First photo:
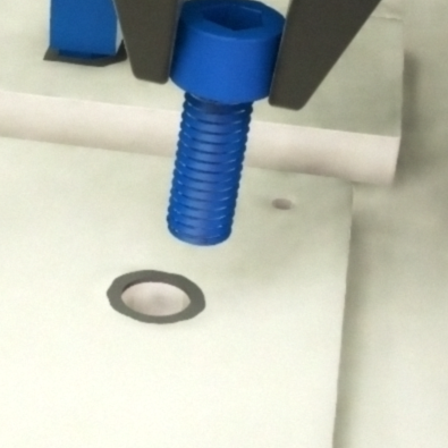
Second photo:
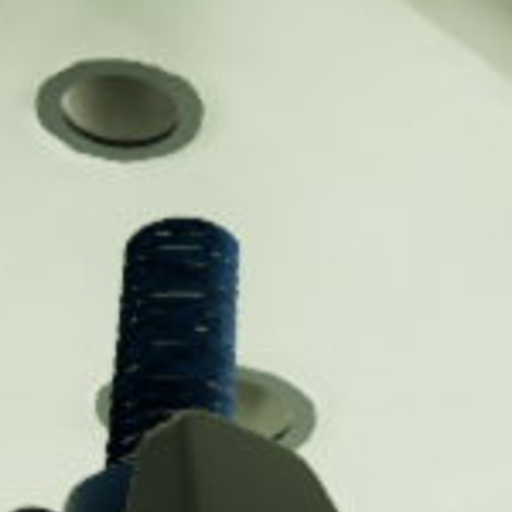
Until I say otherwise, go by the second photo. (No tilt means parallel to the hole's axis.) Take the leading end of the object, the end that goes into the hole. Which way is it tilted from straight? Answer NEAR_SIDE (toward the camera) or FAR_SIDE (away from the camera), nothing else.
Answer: FAR_SIDE
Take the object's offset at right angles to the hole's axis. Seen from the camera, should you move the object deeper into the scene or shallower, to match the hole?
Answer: Deeper
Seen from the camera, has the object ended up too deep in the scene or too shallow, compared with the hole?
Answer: Too shallow
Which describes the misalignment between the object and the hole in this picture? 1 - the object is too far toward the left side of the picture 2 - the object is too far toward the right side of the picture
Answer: 2
